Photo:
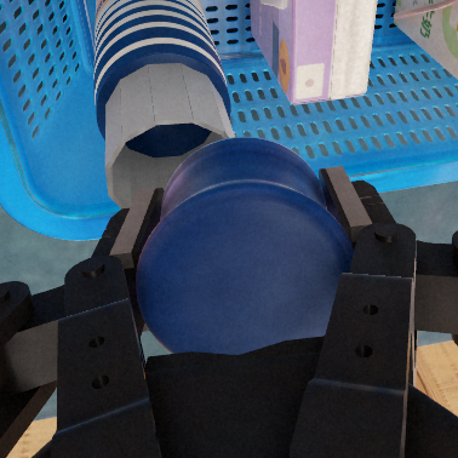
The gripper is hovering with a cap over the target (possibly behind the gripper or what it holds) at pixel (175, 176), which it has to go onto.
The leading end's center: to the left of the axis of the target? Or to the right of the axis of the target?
right

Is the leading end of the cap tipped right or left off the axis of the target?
right

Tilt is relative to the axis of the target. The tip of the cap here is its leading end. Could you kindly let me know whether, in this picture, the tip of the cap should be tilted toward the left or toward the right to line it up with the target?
The tip should be tilted toward the left.

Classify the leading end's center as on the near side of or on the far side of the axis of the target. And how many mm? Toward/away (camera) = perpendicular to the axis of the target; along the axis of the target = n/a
far side, 7.1 mm

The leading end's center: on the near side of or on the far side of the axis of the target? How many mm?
far side, 7.1 mm

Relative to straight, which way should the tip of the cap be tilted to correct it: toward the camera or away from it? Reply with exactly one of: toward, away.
toward

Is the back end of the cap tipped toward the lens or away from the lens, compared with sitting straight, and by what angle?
Toward the lens, 17°
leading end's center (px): (244, 213)
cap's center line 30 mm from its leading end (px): (247, 273)
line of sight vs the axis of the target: 39°
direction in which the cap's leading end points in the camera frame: [-0.06, -0.32, 0.95]
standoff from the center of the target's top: 15.1 mm
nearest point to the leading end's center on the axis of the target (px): (180, 210)
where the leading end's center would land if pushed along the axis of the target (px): (234, 180)
